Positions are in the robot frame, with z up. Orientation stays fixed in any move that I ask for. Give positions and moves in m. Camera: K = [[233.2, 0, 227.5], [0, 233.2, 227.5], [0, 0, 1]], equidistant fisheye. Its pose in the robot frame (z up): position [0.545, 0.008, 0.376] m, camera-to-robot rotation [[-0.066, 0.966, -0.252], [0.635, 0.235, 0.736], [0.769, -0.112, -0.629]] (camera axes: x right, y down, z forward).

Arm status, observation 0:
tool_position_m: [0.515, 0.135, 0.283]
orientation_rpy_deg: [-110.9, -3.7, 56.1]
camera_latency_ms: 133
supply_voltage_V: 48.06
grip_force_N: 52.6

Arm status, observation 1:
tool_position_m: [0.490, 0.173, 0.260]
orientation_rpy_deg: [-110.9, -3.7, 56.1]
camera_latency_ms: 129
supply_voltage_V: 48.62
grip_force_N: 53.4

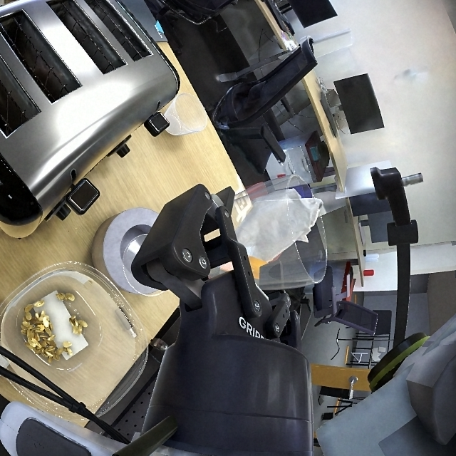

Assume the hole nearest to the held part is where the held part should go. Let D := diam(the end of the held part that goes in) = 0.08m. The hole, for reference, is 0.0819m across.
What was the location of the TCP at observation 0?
[0.515, 0.135, 0.283]
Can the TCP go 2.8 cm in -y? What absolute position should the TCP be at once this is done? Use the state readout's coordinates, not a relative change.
[0.490, 0.145, 0.260]
